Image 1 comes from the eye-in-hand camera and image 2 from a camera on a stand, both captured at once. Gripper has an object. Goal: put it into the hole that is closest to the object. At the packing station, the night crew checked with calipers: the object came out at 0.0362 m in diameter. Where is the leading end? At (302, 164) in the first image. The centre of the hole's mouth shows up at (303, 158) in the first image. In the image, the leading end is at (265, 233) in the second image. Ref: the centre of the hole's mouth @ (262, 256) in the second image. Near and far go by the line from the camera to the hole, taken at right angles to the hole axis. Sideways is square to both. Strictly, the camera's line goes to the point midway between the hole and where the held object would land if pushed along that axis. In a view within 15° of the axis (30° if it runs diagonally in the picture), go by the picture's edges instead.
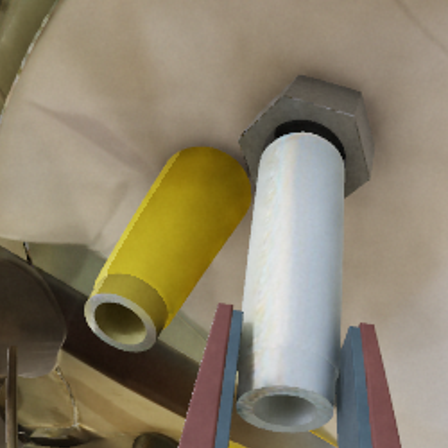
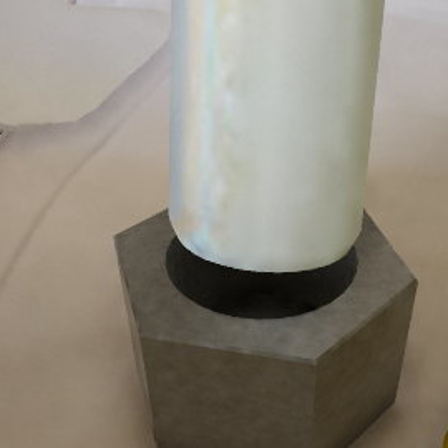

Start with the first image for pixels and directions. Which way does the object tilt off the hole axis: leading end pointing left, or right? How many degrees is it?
10.4 degrees left

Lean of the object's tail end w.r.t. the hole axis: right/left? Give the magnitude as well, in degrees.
10.4 degrees right

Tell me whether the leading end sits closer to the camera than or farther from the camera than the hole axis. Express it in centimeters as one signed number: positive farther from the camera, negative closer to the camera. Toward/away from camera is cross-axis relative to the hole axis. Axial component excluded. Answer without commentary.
0.1

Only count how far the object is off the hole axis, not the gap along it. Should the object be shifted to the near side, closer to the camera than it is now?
Yes

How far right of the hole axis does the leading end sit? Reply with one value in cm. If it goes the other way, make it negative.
0.1

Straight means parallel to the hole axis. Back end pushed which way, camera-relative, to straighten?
Toward the camera.
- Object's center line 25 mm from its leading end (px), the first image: (299, 199)
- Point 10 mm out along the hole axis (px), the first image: (299, 168)
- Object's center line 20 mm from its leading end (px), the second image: (271, 129)
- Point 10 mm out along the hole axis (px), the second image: (262, 212)
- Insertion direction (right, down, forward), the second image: [-0.05, 0.74, 0.68]
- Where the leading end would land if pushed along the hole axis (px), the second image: (265, 254)
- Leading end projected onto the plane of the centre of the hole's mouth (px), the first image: (304, 160)

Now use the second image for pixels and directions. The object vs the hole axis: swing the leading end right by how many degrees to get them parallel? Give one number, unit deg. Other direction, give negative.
3.2

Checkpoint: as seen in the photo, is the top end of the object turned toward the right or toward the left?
right
